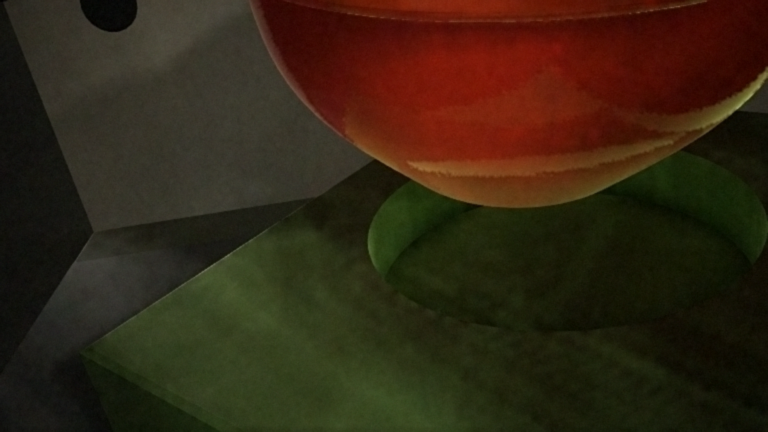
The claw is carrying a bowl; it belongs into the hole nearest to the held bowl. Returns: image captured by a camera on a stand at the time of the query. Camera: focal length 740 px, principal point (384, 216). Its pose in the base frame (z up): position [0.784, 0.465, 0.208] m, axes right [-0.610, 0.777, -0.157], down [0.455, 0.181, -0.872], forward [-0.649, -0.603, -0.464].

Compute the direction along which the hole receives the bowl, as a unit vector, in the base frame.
[0.00, 0.00, -1.00]

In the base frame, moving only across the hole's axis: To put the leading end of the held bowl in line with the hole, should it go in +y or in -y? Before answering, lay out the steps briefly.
Move right ≈ 7.3 mm, along [-0.50, 0.87, 0.00]
Move away from the camera ≈ -5.6 mm, along [-0.87, -0.50, 0.00]
y: 7.3 × 0.87 + -5.6 × -0.5 = 9.2 mm
=> +y

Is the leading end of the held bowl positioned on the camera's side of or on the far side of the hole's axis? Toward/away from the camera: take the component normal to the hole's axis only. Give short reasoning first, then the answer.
Leading end at (514, 142), hole at (554, 213)
Gap along the axis ≈ 14.8 mm
Pushed straight in, it lands at (519, 203)
Its miss has a component of 12.4 px away from the camera
Scale that way ≈ 2.21 px/mm
Offset = 12.4 / 2.21 = 5.6 mm
=> Far side

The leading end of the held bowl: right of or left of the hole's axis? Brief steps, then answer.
Leading end at (514, 142), hole at (554, 213)
Gap along the axis ≈ 14.8 mm
Pushed straight in, it lands at (519, 203)
Its miss has a component of 34.6 px left
Scale that way ≈ 4.73 px/mm
Offset = 34.6 / 4.73 = 7.3 mm
=> Left

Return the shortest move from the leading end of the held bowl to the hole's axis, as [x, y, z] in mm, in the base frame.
[1.2, 9.1, 0.0]

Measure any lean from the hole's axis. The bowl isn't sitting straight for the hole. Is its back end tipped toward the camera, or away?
Toward

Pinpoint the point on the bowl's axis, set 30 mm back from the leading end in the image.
(516, 3)

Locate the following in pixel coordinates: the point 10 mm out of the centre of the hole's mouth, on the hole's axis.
(552, 171)
